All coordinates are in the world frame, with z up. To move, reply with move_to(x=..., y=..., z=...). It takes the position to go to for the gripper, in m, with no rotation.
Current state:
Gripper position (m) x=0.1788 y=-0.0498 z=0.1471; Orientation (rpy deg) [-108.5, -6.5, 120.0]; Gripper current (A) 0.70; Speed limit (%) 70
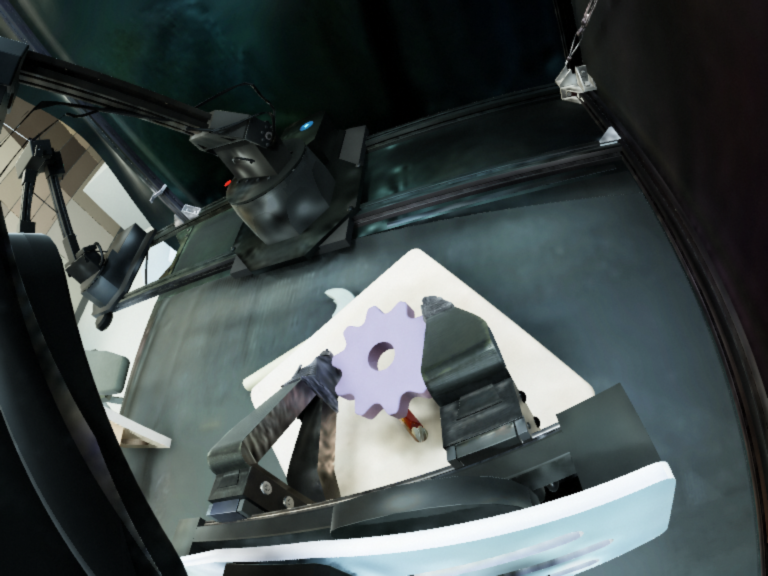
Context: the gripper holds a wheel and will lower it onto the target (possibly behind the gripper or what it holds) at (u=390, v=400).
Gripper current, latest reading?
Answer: 0.70 A
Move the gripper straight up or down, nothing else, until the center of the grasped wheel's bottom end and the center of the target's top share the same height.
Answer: move_to(x=0.1788, y=-0.0498, z=0.1158)
